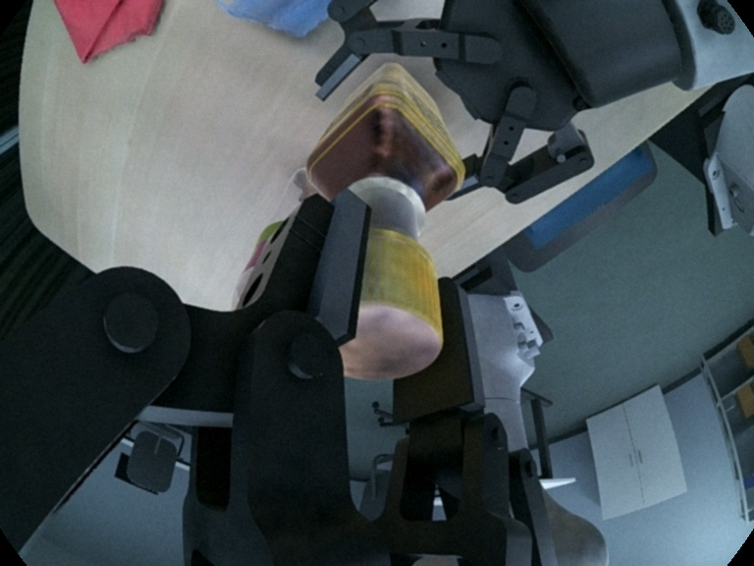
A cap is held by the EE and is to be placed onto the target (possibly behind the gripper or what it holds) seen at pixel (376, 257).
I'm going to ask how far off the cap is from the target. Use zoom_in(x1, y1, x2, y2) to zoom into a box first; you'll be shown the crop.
zoom_in(290, 140, 520, 370)
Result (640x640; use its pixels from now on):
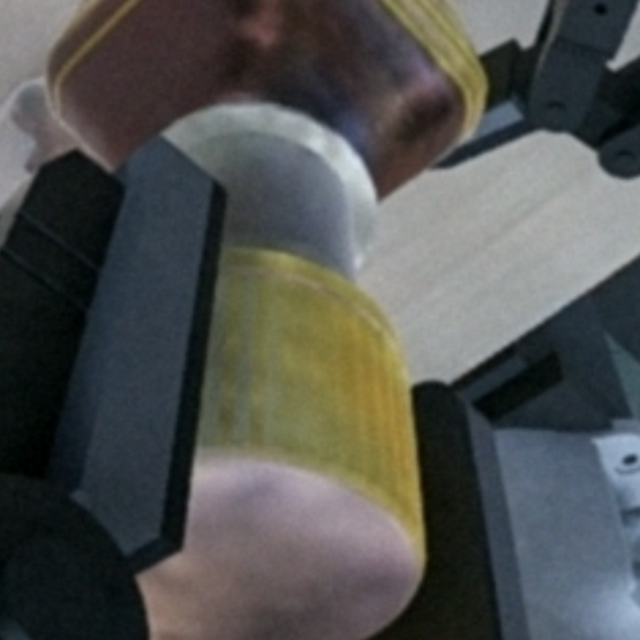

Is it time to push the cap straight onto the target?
Not yet. Shift the cap 0.40 cm farther from the camera. Then slide it straight on.

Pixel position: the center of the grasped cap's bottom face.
(237, 383)

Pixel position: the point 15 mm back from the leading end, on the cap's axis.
(228, 511)

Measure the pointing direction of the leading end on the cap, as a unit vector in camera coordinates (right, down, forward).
[0.04, -0.72, 0.70]

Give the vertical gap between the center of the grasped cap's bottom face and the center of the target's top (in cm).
1.24

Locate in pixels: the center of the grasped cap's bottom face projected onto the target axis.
(234, 411)

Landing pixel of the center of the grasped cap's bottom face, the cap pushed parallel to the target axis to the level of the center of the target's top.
(244, 299)

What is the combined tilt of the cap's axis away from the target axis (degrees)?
1
